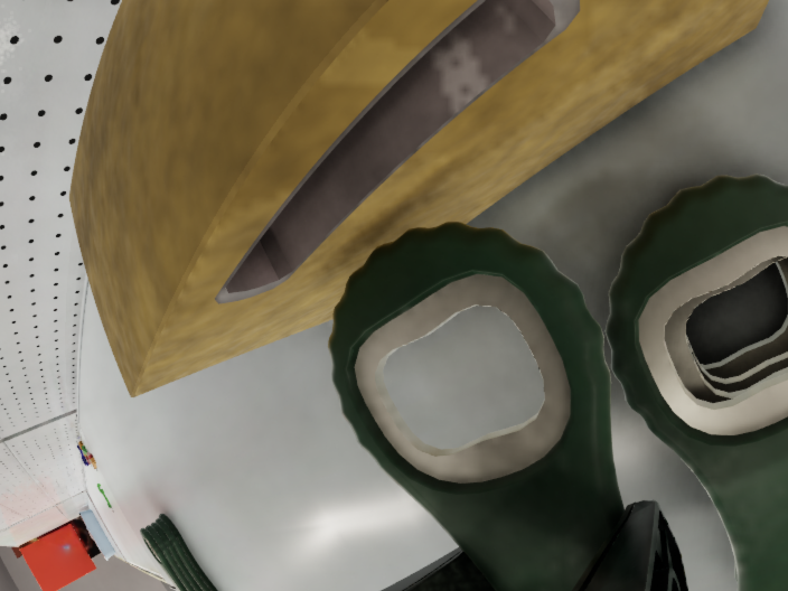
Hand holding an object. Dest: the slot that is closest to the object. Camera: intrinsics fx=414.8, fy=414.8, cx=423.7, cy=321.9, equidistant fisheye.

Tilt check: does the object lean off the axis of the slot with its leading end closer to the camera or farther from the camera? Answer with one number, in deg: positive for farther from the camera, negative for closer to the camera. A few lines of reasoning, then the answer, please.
If it were straight, the object would be seen about 75° from end-on
It's seen about 74° from end-on
Its rear end leans 75 - 74 = 1° closer to the camera, so its leading end points farther from the camera
Final answer: 1
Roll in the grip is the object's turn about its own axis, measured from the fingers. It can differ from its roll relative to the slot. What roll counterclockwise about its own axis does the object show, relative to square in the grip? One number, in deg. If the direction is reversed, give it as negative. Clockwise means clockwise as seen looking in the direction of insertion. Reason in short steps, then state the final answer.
Across its leading end, its midline runs from (347, 273) to (411, 219)
Square in the fingers, that would run from (350, 273) to (409, 219)
So it's rolled about 5° clockwise
Final answer: -5
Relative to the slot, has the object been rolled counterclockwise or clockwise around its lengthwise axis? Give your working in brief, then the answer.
Across its leading end, its midline runs from (347, 273) to (411, 219)
Matched to the slot, that would run from (350, 273) to (409, 219)
So it's rolled about 5° clockwise
Final answer: Clockwise
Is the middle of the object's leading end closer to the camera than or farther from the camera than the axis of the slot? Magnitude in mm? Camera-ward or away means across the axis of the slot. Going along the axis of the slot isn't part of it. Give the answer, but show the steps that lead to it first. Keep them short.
Leading end at (377, 248), slot at (356, 171)
Gap along the axis ≈ 2.8 mm
Pushed straight in, it lands at (369, 233)
Its miss has a component of 58.0 px farther from the camera
Scale that way ≈ 2.65 px/mm
Offset = 58.0 / 2.65 = 21.9 mm
Final answer: Farther, 21.9 mm
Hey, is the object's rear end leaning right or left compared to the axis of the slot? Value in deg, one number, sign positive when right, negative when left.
0
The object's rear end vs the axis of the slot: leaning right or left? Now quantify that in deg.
0°
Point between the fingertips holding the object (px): (559, 553)
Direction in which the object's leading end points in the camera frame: [-0.51, -0.86, 0.07]
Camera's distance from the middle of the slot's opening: 4.5 cm
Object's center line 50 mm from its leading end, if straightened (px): (534, 517)
